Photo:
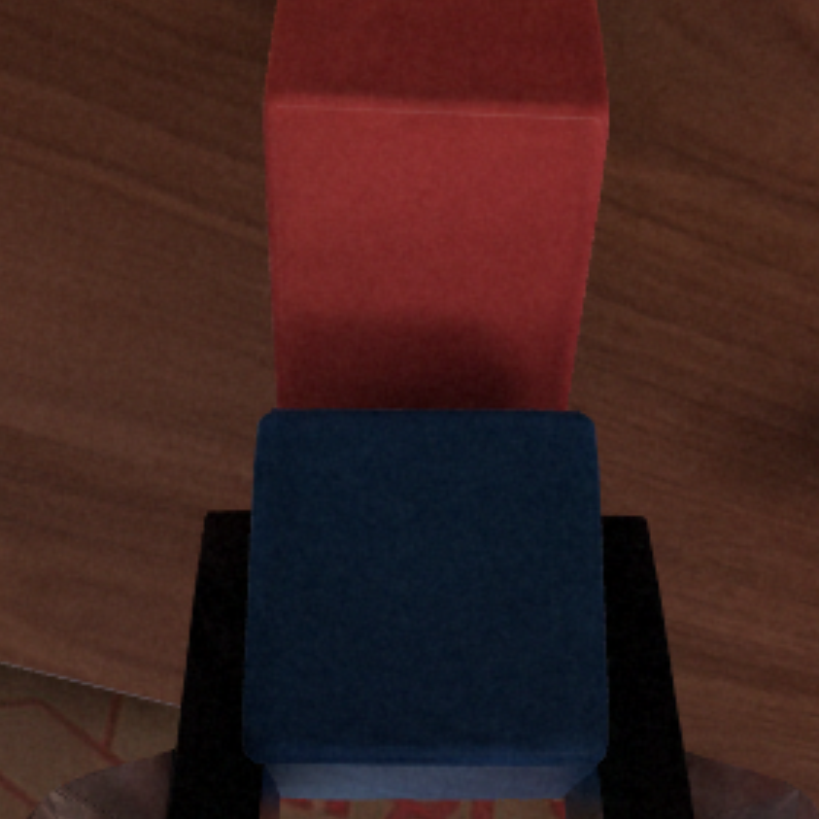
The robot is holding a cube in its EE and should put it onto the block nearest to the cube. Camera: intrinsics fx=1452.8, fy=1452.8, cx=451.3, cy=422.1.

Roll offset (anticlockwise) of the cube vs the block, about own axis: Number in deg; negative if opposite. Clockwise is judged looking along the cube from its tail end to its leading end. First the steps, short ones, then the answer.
Across its leading end, its midline runs from (268, 457) to (580, 460)
Matched to the block, that would run from (268, 456) to (580, 461)
So it's rolled about 2° anticlockwise
Final answer: 2
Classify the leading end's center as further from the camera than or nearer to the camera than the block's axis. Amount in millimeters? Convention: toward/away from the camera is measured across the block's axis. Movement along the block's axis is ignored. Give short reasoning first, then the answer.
Leading end at (425, 458), block at (424, 370)
Gap along the axis ≈ 7.7 mm
Pushed straight on, it lands at (425, 402)
Its miss has a component of 31.8 px further from the camera
Scale that way ≈ 7.33 px/mm
Offset = 31.8 / 7.33 = 4.3 mm
Final answer: 4.3 mm further
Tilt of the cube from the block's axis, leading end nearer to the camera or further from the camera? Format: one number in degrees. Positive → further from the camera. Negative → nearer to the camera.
-24
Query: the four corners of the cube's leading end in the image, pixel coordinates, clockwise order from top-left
(252, 402), (598, 404), (566, 505), (281, 503)
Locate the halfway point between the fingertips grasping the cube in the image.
(422, 569)
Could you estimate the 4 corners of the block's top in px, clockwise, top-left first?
(257, 99), (615, 113), (546, 569), (282, 562)
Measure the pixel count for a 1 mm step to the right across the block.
10.3
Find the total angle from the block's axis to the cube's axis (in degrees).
24
